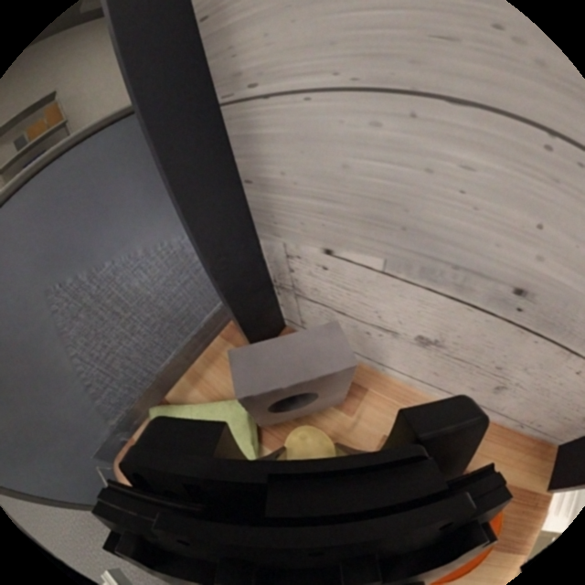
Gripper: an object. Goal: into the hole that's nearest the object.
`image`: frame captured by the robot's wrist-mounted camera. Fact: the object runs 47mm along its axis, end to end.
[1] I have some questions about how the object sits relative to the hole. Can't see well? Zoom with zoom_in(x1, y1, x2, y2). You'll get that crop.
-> zoom_in(240, 370, 340, 470)
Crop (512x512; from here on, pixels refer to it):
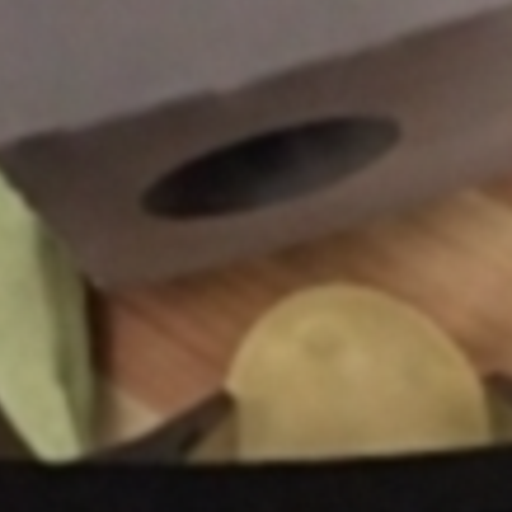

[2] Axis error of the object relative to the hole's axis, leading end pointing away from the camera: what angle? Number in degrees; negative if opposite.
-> -6

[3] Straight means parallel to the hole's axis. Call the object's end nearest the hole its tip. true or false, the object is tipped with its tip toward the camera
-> true

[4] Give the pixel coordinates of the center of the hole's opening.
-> (272, 171)

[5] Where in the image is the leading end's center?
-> (307, 289)

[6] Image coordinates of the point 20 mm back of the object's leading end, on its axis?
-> (356, 436)

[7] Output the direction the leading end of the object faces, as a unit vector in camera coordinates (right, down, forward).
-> [-0.29, -0.77, 0.57]

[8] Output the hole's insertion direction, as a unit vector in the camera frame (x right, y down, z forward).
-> [-0.28, -0.70, 0.66]

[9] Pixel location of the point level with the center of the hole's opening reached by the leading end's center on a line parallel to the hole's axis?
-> (268, 166)
